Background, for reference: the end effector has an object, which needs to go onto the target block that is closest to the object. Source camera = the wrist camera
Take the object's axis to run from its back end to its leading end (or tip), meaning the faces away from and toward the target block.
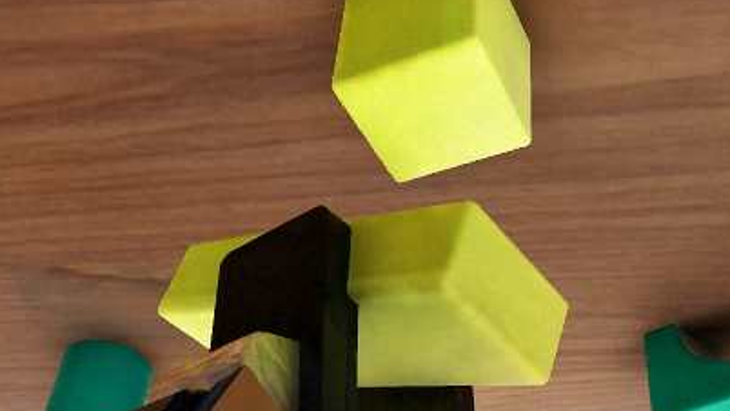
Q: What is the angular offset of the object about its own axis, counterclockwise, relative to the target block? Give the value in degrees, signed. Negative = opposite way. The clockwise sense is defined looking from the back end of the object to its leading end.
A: 9
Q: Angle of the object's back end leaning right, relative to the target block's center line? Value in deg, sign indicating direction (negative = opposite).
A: -11
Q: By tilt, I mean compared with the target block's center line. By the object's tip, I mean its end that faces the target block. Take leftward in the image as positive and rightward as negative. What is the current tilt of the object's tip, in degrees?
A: -11°
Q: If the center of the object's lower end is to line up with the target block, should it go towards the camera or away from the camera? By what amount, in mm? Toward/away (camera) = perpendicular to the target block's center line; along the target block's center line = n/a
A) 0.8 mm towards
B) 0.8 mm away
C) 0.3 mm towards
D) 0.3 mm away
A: A
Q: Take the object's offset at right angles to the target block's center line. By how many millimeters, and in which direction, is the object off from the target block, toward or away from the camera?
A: 0.8 mm away from the camera
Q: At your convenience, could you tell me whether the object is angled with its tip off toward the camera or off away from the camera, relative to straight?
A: Toward
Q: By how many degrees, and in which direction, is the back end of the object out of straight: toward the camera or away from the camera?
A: 9°, away from the camera
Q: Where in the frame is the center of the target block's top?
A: (433, 118)
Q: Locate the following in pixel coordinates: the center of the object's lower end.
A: (368, 270)
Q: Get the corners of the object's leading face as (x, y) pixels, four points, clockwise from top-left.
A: (188, 241), (474, 195), (572, 302), (293, 322)
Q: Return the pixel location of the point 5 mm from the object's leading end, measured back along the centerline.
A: (359, 296)
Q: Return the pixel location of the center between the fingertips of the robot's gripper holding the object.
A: (351, 293)
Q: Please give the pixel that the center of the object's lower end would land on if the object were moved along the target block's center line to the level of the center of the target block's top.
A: (386, 117)
